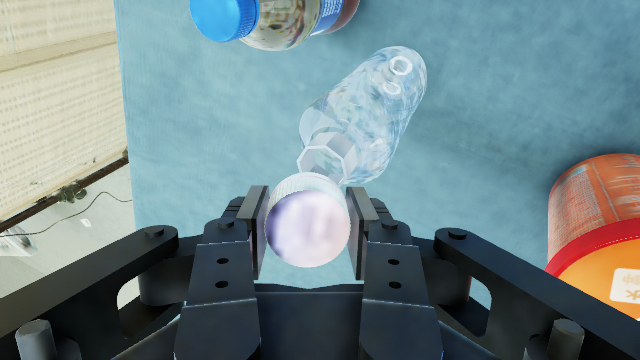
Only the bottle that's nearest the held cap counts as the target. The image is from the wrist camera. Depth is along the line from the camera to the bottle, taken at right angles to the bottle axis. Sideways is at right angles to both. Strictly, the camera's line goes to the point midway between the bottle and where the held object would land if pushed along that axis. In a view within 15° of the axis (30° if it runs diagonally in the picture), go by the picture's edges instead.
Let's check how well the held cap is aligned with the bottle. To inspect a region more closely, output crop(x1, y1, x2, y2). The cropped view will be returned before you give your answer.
crop(260, 100, 420, 260)
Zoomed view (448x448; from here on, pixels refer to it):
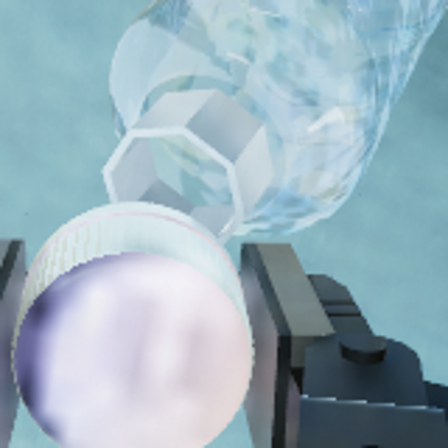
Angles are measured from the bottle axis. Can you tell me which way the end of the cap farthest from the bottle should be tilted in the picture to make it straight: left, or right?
Left
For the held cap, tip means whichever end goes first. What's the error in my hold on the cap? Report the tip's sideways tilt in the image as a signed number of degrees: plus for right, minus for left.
-12°
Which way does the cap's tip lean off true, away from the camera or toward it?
Away
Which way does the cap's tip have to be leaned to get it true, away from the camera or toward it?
Toward
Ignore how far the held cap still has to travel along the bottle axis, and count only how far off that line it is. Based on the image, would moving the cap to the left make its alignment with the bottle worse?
No
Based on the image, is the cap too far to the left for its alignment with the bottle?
No
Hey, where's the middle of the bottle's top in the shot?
[172, 194]
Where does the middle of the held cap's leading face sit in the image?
[133, 307]
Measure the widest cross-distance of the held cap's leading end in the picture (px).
220 px
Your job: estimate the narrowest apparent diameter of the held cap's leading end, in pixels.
203 px
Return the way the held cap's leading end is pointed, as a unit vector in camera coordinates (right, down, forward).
[-0.03, -0.30, 0.95]
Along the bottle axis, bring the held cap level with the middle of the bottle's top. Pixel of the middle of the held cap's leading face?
[210, 202]
